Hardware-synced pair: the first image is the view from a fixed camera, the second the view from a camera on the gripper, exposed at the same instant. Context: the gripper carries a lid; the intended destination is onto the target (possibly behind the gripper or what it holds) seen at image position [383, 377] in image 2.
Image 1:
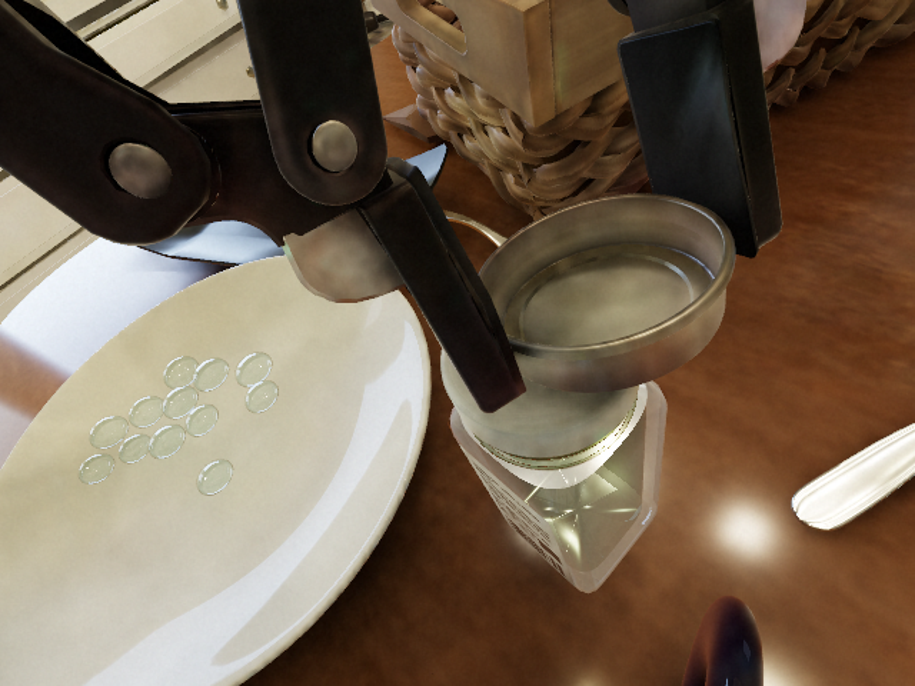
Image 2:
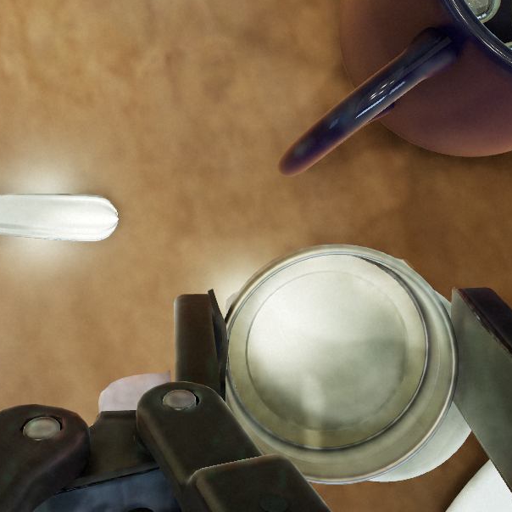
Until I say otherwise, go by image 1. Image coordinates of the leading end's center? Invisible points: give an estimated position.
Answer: (601, 310)

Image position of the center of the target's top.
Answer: (533, 342)

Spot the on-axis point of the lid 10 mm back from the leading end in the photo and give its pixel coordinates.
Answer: (591, 267)

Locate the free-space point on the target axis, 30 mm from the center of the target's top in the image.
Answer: (503, 226)

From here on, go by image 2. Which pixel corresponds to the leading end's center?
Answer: (325, 349)

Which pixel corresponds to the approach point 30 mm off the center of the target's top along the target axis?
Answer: (428, 398)

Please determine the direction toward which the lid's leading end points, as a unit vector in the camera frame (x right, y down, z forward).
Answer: [-0.01, -0.10, 0.99]

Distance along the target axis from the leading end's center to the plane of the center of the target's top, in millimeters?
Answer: 5.8 mm

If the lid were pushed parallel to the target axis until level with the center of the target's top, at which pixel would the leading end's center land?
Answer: (320, 346)

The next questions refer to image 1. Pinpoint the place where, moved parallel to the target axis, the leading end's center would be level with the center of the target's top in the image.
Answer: (603, 329)

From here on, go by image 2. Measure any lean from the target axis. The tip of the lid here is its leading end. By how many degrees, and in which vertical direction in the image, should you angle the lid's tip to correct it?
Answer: 11° down

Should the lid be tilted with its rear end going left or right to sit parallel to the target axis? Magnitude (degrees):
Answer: 0°

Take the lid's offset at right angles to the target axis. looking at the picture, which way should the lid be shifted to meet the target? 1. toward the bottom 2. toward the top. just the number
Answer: 1

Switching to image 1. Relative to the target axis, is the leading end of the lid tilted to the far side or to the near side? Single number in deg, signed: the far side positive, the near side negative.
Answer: -10
